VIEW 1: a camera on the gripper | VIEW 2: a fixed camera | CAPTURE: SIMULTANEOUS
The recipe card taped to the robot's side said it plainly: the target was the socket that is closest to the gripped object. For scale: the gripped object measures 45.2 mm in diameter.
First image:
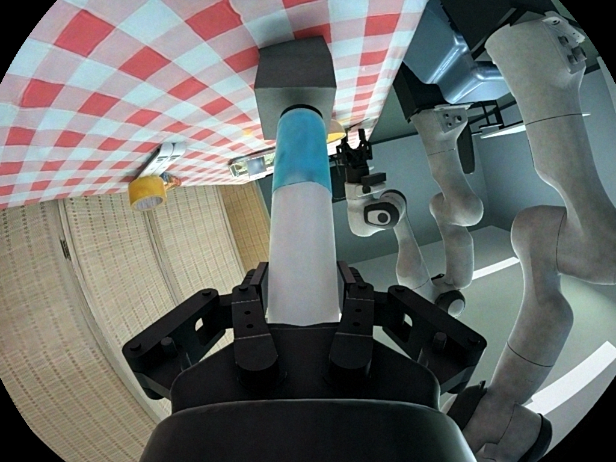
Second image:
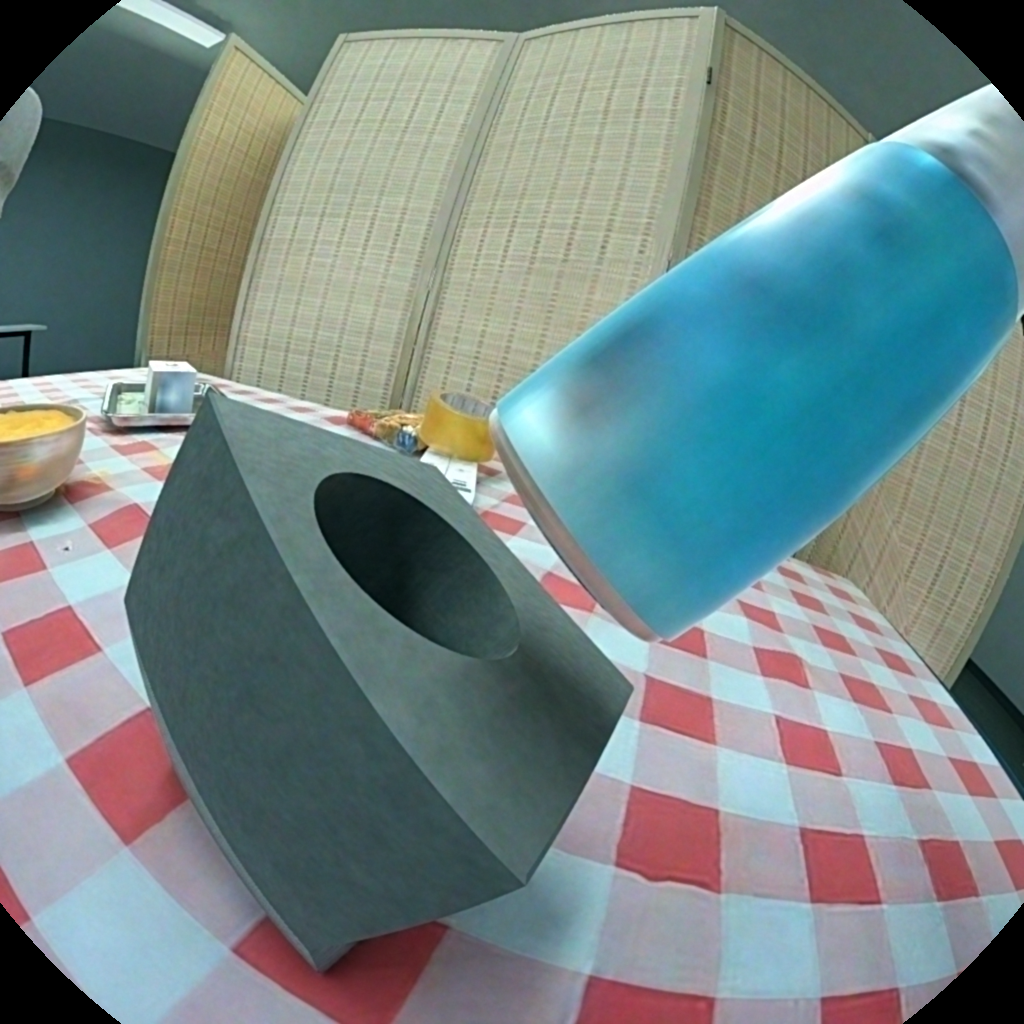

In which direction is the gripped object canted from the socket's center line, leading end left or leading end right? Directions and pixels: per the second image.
left
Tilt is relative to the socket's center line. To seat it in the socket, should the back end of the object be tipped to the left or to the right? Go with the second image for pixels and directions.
left
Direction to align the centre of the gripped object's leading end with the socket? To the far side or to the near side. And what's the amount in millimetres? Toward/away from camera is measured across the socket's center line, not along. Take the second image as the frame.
far side, 4.7 mm
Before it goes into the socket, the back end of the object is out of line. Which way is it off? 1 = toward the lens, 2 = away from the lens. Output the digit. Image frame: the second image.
1
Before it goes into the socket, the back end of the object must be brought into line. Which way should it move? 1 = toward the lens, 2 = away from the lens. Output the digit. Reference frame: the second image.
2
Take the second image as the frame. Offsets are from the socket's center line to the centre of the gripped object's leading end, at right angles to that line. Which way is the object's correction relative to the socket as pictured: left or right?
Left
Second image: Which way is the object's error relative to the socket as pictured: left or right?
Right
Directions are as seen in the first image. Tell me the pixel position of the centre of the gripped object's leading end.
(301, 125)
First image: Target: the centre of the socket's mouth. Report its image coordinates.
(301, 119)
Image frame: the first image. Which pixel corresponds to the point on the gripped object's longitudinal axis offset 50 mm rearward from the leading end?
(301, 163)
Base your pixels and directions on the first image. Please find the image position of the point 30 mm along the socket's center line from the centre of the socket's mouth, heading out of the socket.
(301, 140)
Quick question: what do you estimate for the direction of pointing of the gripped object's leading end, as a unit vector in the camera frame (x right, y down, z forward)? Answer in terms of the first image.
[-0.02, -0.91, 0.42]
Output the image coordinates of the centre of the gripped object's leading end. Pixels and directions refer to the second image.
(571, 529)
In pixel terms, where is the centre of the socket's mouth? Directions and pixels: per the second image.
(425, 556)
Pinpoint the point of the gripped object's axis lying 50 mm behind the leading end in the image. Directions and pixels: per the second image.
(811, 346)
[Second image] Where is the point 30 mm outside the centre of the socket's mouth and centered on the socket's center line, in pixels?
(537, 430)
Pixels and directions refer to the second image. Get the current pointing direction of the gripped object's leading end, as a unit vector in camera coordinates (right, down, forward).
[-0.77, 0.58, 0.26]
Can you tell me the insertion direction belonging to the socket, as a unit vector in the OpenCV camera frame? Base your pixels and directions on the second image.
[-0.66, 0.72, 0.21]
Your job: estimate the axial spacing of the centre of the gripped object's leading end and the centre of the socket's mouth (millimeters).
22.3 mm
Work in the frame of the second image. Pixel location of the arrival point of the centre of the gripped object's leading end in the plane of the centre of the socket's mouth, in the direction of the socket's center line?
(479, 622)
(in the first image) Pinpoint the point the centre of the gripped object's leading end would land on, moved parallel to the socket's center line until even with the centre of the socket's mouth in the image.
(301, 109)
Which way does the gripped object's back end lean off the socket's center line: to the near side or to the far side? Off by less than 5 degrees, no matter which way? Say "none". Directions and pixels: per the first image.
near side
